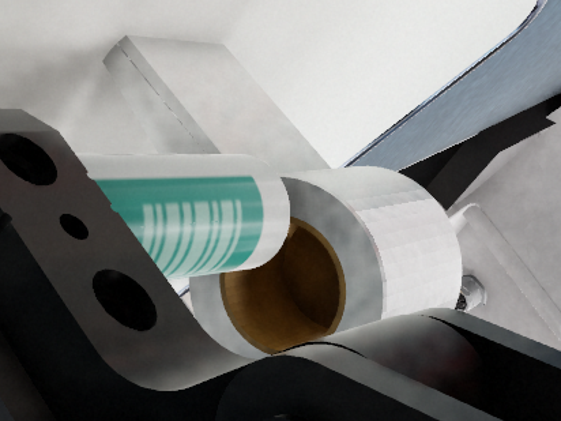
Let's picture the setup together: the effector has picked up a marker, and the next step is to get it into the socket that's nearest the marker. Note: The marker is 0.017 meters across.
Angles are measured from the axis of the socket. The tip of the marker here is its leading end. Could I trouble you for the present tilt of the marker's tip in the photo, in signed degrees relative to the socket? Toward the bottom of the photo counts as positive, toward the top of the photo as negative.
+3°

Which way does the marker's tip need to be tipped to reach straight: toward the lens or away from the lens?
Away from the lens, by 3°.

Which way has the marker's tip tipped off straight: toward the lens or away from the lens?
Toward the lens, by 3°.

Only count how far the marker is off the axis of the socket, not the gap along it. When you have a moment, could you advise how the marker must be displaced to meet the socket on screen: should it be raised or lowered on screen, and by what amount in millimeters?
Lowered, 12.0 mm

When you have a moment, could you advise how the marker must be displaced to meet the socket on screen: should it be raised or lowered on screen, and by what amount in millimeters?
Lowered, 12.0 mm
